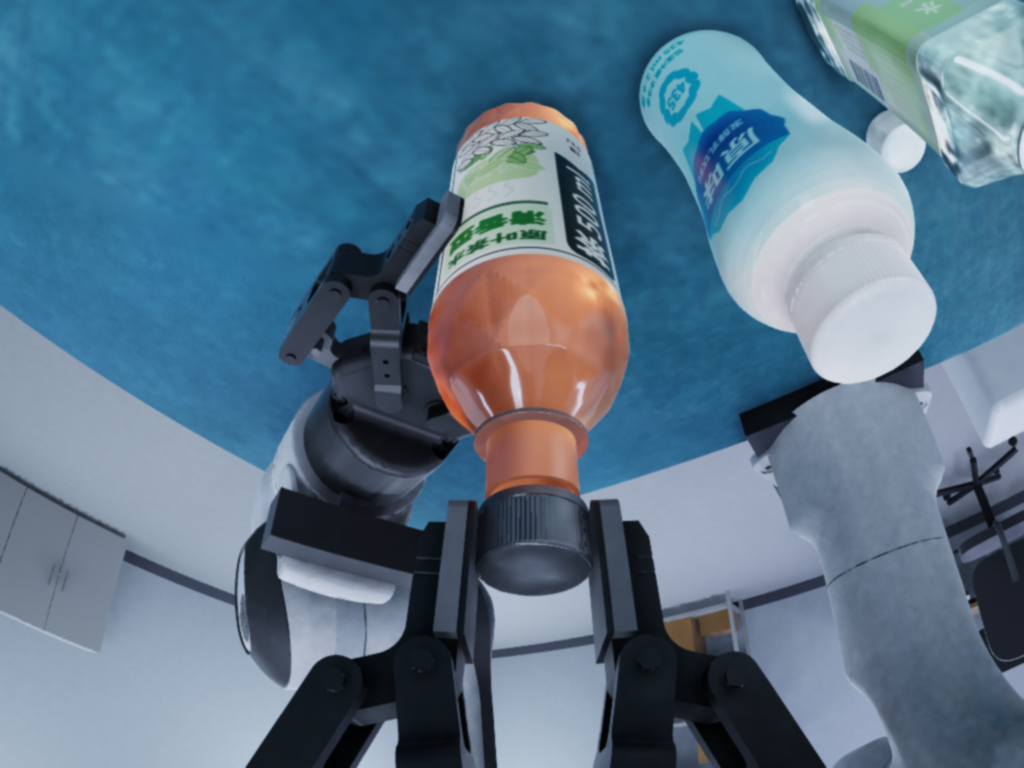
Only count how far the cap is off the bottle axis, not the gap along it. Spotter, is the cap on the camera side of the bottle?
No
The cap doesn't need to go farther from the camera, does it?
No, it doesn't.
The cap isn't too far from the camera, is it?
Yes, it is.
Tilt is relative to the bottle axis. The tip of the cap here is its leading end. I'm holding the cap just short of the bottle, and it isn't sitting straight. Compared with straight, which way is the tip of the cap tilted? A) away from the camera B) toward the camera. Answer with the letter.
A
